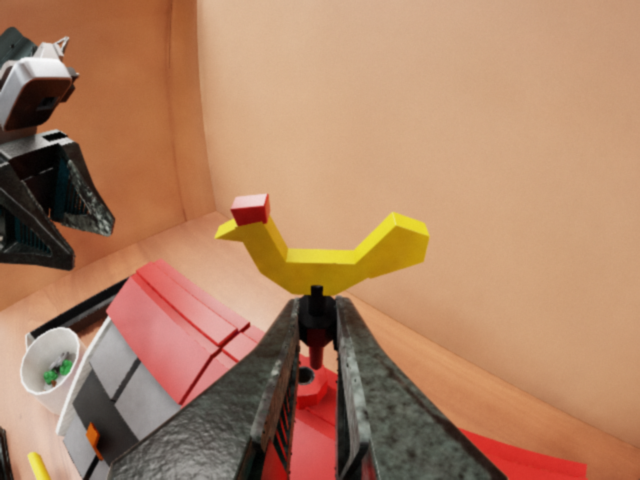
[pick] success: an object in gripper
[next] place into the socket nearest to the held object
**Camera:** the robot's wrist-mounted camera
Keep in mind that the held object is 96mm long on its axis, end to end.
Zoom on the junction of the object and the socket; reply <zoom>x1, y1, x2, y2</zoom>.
<zoom>280, 310, 380, 410</zoom>
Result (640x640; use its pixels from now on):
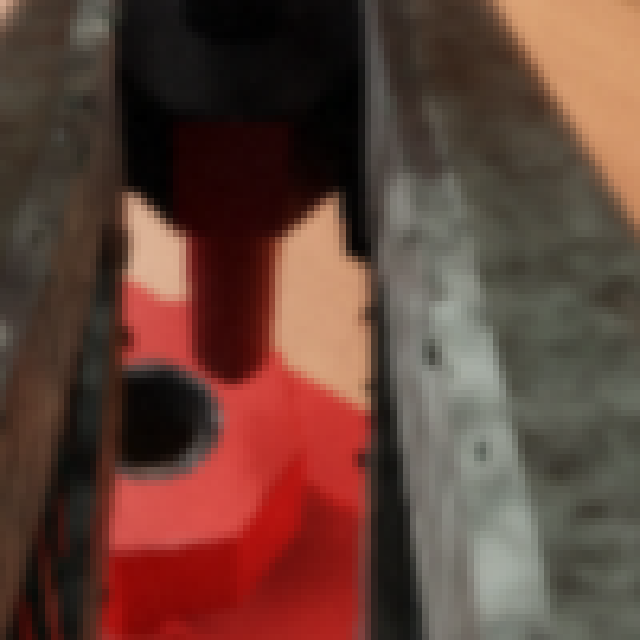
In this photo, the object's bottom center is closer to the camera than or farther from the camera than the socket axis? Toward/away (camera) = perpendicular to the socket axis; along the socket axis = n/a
Farther
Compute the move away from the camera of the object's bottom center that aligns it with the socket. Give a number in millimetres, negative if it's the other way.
-2.0
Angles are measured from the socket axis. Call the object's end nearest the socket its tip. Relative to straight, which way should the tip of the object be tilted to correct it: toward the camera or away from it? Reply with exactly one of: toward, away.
toward
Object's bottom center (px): (230, 372)
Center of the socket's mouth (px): (150, 420)
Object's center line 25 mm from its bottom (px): (232, 236)
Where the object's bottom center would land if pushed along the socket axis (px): (230, 396)
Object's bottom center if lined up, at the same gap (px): (148, 396)
